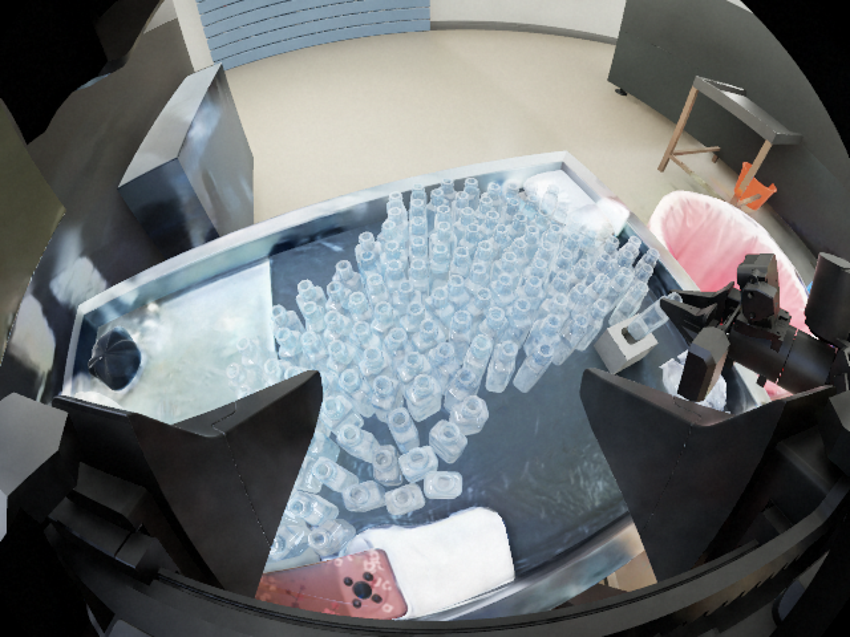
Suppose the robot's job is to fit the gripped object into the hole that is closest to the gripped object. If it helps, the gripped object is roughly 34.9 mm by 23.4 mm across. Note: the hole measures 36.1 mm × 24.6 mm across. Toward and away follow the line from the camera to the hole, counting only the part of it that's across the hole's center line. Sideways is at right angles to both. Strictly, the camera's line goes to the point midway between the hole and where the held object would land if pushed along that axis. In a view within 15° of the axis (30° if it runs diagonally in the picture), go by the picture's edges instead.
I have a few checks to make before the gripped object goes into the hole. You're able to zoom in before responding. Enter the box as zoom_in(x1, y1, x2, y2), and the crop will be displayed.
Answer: zoom_in(580, 240, 720, 380)
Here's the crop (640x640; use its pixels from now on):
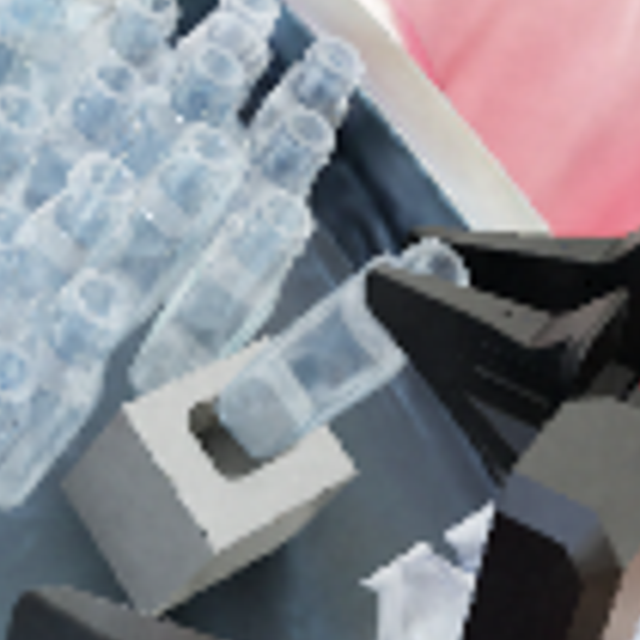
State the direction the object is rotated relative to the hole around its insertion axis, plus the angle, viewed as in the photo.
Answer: counterclockwise, 15°
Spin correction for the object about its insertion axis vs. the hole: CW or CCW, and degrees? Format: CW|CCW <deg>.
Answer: CW 15
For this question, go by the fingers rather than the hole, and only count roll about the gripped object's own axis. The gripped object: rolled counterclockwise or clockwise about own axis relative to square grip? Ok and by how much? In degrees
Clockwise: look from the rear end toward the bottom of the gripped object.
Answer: Counterclockwise, 4 degrees
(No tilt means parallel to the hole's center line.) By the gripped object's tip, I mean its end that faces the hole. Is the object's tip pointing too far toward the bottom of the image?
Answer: No
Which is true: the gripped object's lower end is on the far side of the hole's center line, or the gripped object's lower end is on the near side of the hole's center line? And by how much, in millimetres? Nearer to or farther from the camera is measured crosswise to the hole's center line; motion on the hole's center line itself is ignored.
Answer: Unclear from this view: probably between 2.0 mm to the near side and 8.0 mm to the far side. A closer look or another angle would help.
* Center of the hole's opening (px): (245, 427)
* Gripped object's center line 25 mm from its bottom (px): (314, 368)
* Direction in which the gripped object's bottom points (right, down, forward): [-0.07, 0.41, 0.91]
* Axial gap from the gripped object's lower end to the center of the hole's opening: 5.2 mm
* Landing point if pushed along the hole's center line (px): (253, 414)
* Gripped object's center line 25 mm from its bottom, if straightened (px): (304, 356)
